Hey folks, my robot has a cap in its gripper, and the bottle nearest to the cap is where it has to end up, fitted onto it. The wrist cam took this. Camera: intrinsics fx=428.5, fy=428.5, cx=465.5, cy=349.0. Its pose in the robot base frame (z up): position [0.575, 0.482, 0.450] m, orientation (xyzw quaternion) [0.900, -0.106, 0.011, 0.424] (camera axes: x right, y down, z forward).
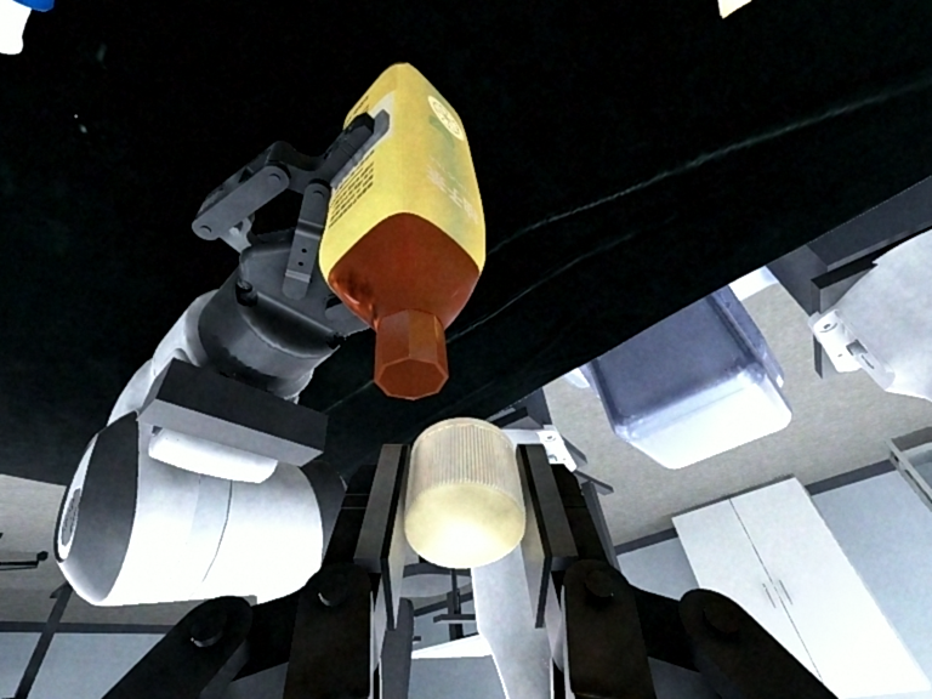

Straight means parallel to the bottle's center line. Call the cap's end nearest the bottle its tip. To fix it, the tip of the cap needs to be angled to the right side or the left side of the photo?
It needs to be angled to the left side.

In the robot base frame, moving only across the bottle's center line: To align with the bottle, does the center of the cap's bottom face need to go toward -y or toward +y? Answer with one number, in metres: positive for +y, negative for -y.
0.0031

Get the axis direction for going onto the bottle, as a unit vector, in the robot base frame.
[0.00, 0.00, -1.00]

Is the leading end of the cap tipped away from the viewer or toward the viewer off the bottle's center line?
away

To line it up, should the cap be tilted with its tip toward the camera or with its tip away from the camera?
Tilt it 23.7° with its tip toward the camera.

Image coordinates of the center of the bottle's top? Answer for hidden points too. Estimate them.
(411, 379)

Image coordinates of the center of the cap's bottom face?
(464, 459)

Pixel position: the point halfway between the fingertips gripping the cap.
(463, 486)

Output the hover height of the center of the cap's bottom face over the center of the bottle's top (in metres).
0.0300

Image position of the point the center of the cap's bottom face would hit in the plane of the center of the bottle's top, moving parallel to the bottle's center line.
(454, 376)

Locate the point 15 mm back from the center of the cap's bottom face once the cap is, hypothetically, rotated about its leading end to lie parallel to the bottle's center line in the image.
(470, 510)
